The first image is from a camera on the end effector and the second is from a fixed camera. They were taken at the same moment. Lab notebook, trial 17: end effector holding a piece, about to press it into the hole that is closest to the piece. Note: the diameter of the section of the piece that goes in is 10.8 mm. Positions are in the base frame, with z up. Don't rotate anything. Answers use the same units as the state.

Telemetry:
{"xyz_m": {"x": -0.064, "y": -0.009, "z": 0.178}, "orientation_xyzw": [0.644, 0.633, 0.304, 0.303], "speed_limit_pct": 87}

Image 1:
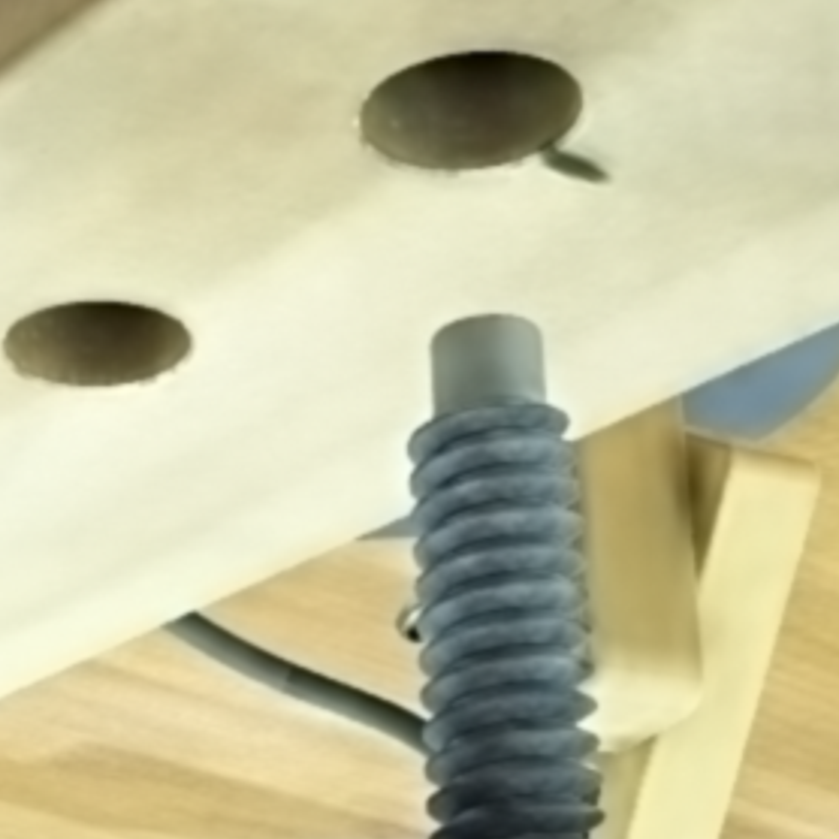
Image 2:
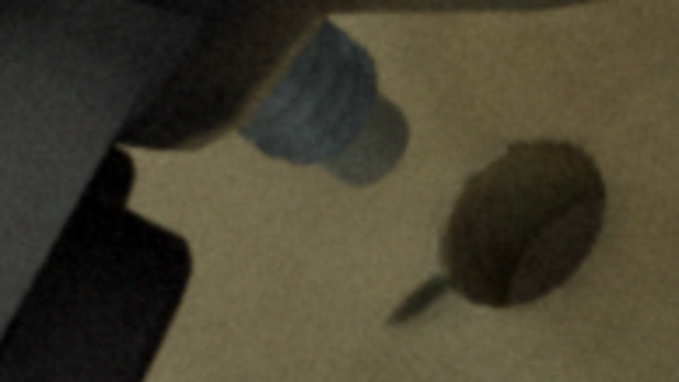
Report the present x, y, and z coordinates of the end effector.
{"x": -0.064, "y": -0.009, "z": 0.178}

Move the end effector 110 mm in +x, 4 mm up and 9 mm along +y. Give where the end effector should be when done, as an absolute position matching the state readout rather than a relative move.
{"x": 0.046, "y": 0.000, "z": 0.182}

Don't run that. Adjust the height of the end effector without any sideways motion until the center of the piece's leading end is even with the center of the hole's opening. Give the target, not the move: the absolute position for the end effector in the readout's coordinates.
{"x": -0.064, "y": -0.009, "z": 0.165}

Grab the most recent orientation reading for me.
[0.644, 0.633, 0.304, 0.303]
